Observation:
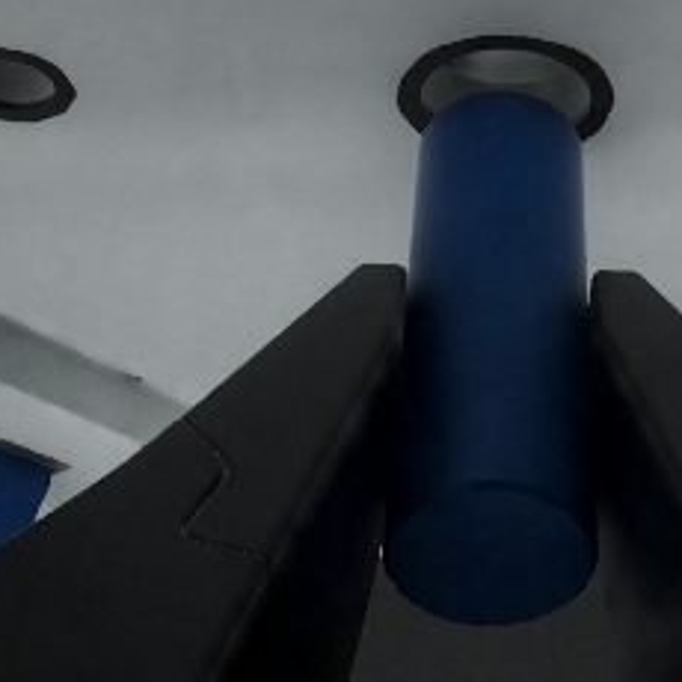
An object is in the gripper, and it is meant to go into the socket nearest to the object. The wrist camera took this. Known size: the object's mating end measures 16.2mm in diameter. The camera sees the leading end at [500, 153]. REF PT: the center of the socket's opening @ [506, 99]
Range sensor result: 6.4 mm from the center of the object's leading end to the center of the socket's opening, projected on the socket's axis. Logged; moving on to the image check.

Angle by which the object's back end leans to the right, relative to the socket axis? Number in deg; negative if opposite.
0

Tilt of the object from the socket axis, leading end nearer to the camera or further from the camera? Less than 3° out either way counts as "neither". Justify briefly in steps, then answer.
If it were straight, the object would be seen about 57° from end-on
It's seen about 38° from end-on
Its back end leans 57 - 38 = 19° nearer to the camera, so its leading end points further from the camera
=> further

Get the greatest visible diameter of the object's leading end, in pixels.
164 px

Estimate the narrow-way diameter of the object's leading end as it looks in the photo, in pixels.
129 px

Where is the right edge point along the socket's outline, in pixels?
[591, 101]

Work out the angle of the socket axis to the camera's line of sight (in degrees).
56°

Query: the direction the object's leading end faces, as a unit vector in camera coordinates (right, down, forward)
[-0.03, -0.53, 0.85]

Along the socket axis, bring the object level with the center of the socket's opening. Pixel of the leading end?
[502, 100]

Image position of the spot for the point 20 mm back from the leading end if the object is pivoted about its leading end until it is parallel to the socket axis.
[495, 338]
